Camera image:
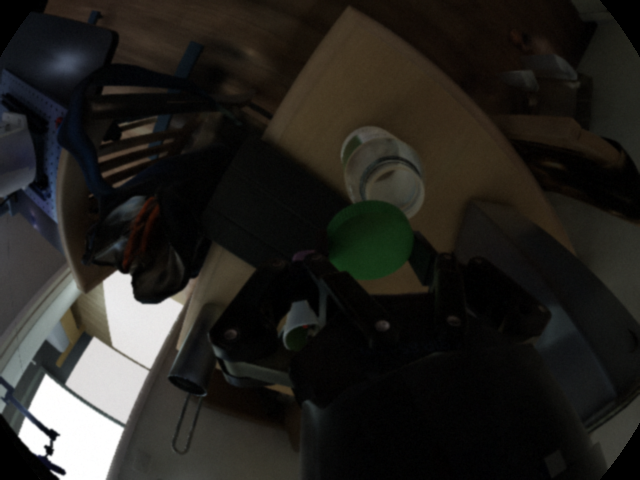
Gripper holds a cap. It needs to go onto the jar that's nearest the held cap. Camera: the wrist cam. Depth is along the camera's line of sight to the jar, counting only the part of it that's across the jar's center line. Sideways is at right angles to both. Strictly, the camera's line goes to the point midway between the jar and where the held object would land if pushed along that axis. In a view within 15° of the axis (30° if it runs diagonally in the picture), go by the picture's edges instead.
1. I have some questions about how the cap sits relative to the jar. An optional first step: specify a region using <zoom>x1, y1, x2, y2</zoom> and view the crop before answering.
<zoom>260, 70, 500, 310</zoom>
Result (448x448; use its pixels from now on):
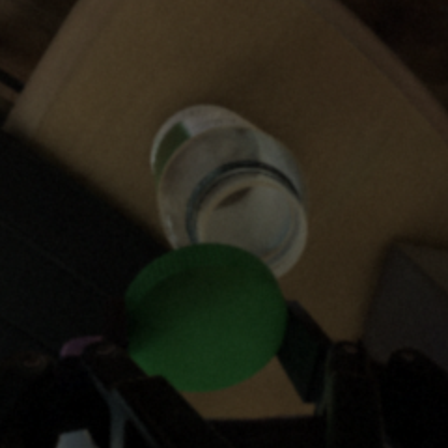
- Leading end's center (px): (203, 314)
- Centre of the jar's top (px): (255, 236)
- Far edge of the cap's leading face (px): (227, 367)
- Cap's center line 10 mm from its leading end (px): (207, 332)
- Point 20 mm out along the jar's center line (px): (267, 255)
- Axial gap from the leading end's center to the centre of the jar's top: 39 mm
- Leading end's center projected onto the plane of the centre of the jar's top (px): (191, 268)
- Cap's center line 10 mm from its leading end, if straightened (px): (206, 329)
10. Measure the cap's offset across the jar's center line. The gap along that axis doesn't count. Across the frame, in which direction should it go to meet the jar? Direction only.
right
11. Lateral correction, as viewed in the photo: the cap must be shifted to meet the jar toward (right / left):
Right
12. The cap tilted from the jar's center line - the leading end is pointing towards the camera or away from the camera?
Towards
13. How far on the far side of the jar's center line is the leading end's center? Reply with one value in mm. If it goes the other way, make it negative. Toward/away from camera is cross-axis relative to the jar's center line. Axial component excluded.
2
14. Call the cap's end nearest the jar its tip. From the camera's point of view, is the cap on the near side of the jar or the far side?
The far side.
